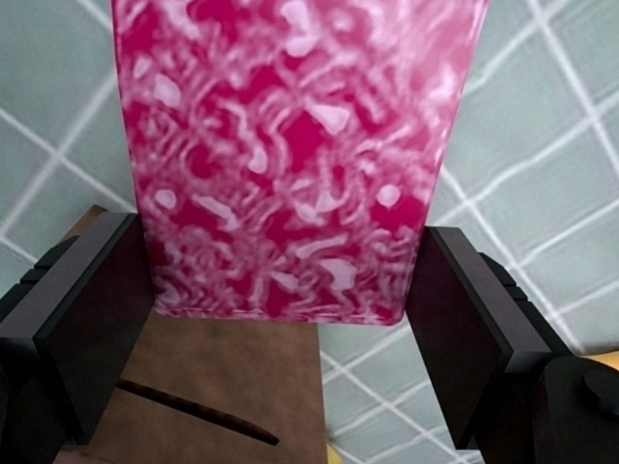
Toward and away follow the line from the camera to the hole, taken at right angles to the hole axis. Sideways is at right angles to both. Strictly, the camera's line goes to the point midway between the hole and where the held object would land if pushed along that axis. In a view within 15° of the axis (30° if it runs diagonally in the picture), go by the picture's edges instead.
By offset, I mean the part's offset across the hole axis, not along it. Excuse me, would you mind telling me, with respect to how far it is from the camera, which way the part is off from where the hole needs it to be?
Too far from the camera
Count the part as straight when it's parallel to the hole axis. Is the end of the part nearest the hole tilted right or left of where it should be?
right
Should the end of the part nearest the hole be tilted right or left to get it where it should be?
left
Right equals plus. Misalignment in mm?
6 mm
